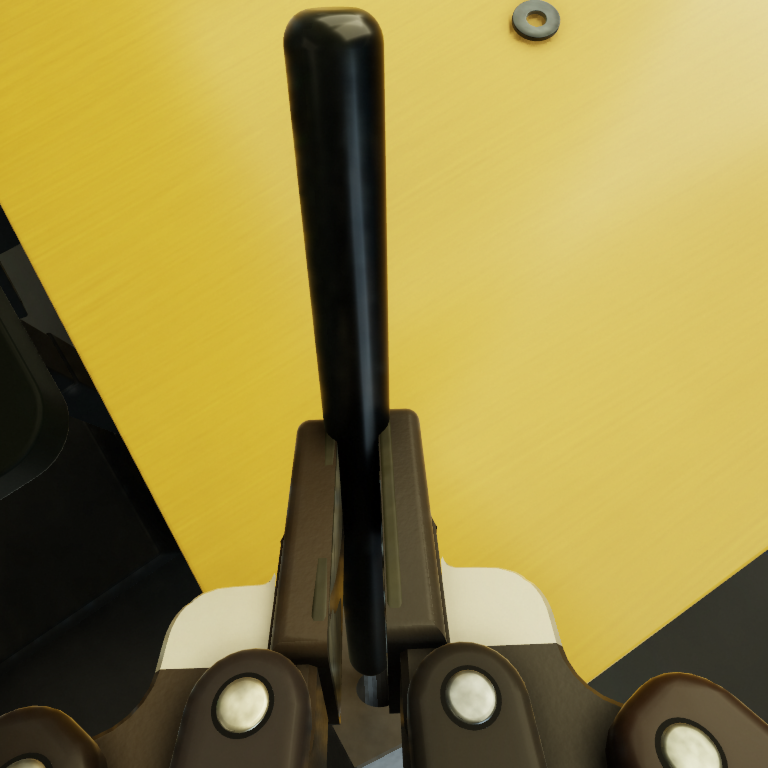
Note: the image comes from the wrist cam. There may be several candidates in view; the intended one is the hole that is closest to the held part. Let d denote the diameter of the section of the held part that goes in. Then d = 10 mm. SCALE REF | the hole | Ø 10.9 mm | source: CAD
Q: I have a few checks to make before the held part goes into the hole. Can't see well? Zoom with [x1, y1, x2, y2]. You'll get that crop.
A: [270, 480, 550, 760]
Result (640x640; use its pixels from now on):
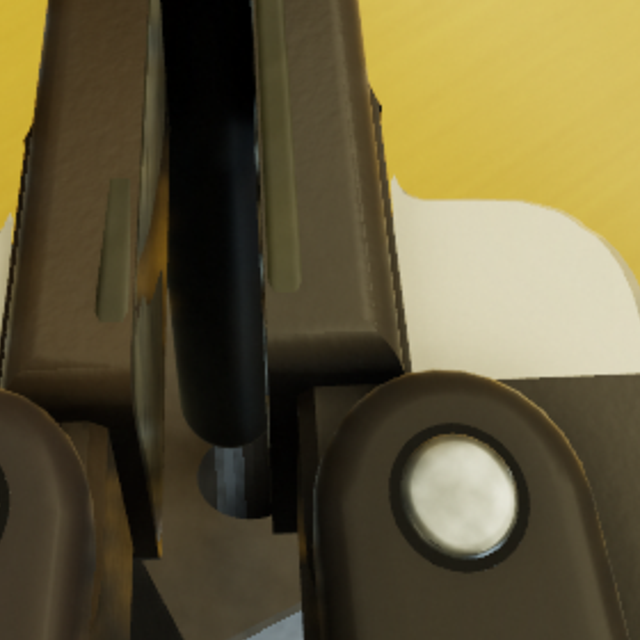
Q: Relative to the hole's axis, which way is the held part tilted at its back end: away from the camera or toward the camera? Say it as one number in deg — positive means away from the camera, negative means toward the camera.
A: -20
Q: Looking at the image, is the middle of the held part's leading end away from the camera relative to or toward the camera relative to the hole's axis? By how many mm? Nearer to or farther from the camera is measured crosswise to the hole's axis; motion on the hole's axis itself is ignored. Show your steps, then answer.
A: Leading end at (231, 408), hole at (252, 473)
Gap along the axis ≈ 6.3 mm
Pushed straight in, it lands at (234, 460)
Its miss has a component of 14.2 px away from the camera
Scale that way ≈ 7.9 px/mm
Offset = 14.2 / 7.9 = 1.8 mm
Final answer: away, 1.8 mm
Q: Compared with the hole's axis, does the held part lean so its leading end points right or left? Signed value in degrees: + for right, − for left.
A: 0
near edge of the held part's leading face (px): (233, 455)
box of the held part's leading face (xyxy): [185, 364, 277, 455]
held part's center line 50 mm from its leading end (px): (211, 75)
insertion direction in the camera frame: [0.04, 0.96, 0.29]
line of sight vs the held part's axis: 27°
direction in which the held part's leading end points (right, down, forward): [0.02, 0.80, 0.60]
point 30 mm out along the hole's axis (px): (239, 213)
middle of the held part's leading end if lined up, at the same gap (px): (249, 421)
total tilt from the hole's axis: 20°
